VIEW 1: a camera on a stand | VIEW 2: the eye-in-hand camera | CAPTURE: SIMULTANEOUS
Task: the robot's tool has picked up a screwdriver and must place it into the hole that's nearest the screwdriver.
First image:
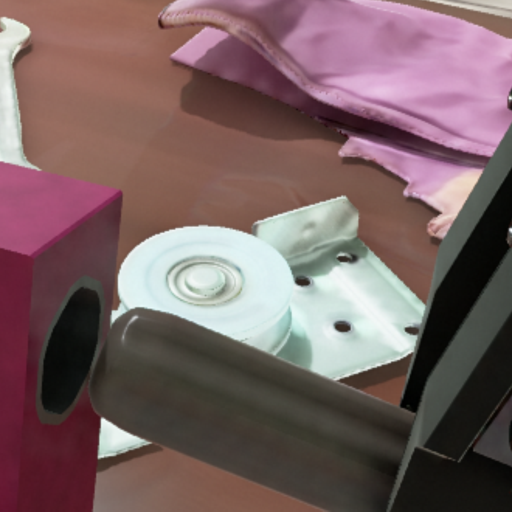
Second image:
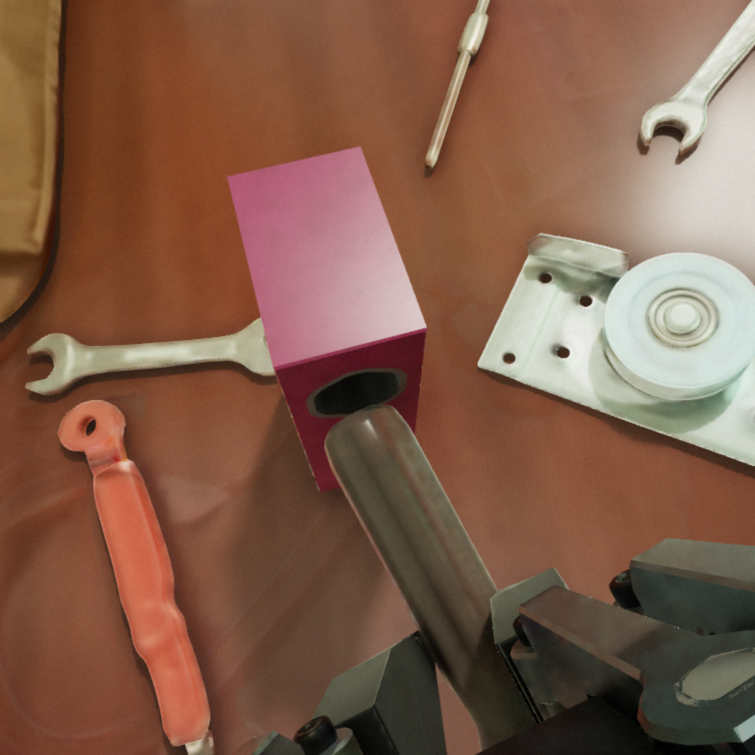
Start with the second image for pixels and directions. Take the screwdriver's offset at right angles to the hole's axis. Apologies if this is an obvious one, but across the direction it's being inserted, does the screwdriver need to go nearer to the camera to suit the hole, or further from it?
further
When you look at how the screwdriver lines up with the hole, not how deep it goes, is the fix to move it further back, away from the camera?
Yes
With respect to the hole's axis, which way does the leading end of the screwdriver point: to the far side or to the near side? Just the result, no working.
Near side
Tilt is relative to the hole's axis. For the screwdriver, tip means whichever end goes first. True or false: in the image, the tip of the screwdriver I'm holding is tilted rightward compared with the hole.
False
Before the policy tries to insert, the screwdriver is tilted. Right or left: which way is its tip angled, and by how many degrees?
Left, 11.9 degrees
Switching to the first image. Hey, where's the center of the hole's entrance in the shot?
[72, 350]
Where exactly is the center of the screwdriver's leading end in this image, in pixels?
[100, 352]
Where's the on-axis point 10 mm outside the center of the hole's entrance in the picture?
[127, 367]
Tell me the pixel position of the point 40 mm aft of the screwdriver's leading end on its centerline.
[335, 448]
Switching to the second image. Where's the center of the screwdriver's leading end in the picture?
[352, 415]
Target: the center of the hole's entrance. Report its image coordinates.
[357, 394]
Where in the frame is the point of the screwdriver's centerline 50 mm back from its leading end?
[460, 615]
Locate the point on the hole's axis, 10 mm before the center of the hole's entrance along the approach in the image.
[368, 432]
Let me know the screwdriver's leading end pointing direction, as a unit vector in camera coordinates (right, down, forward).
[-0.48, -0.87, 0.15]
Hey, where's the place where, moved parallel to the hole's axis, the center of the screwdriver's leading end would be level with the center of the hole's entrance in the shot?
[346, 392]
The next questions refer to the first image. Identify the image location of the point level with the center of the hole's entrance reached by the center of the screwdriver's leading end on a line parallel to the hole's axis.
[65, 342]
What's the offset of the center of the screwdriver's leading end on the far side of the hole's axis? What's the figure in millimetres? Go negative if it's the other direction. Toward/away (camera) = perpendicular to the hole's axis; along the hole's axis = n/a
-3.7
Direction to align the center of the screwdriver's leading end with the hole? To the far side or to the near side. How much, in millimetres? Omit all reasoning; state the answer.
Far side, 3.7 mm
